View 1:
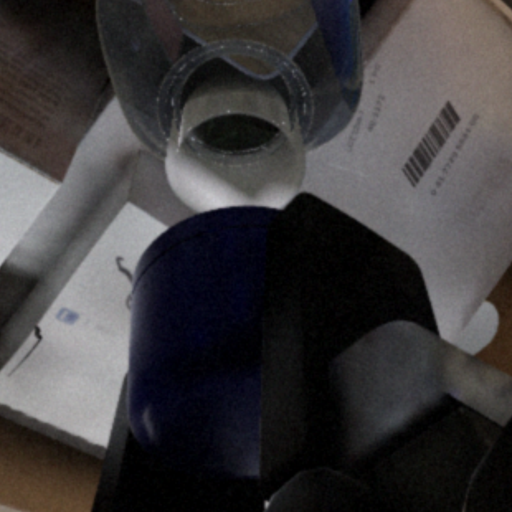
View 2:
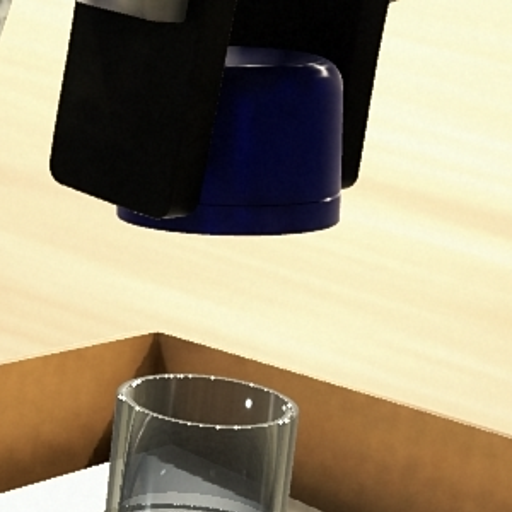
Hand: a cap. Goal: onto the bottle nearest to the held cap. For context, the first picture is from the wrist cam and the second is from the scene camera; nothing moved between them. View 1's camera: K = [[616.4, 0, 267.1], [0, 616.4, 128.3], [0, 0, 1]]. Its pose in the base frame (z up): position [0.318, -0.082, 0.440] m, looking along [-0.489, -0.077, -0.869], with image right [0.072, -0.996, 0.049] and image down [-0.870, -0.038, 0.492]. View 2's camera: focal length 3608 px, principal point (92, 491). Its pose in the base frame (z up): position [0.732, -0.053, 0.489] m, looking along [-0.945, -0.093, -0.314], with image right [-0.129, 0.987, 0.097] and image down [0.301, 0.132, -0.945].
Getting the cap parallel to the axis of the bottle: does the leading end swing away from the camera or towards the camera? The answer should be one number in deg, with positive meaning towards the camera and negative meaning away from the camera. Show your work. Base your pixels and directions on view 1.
Leading end at (237, 282)
20 mm back along its center line: (252, 409)
If it were straight, that would be at (238, 401)
The difference has a component of 9.2 px away from the camera
At about 5.41 px/mm, that's 9.2 / 5.41 = 1.7 mm
Its rear end leans asin(1.7 / 20) = 5° that way, so its leading end points towards the camera
Final answer: -5

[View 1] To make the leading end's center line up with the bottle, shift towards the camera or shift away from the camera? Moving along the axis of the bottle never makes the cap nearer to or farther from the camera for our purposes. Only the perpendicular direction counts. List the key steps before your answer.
View 1: leading end at (237, 282), bottle at (236, 167)
View 2: leading end at (227, 219), bottle at (207, 401)
Let g be the gap along the axis, d the offset away from view 1's camera, and s the offset to the right in view 1
s ≈ 0.1 mm
In view 1 it looks 17.0 mm out along the axis: 0.55 g + 0.84 d = 17.0
In view 2 it looks 25.0 mm out along the axis: 0.96 g + 0.29 d = 25.0
Solving: g = 24.8 mm, d = 4.0 mm
Final answer: towards

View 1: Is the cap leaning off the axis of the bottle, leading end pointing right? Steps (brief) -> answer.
Leading end at (237, 282)
20 mm back along its center line: (252, 409)
If it were straight, that would be at (238, 401)
The difference has a component of 13.7 px right
At about 8.33 px/mm, that's 13.7 / 8.33 = 1.6 mm
Its rear end leans asin(1.6 / 20) = 5° that way, so its leading end points left
Final answer: no
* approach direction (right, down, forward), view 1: [-0.05, -0.49, 0.87]
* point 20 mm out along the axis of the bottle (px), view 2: (223, 261)
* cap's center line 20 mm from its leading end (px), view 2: (232, 72)
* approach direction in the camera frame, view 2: [-0.10, 0.94, 0.31]
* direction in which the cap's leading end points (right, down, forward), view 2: [-0.02, 0.97, 0.23]
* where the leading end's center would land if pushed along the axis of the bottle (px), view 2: (208, 393)
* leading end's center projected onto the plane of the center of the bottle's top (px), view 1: (236, 185)

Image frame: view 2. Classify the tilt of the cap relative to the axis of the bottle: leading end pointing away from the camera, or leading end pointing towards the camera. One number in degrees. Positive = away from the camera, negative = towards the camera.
-5
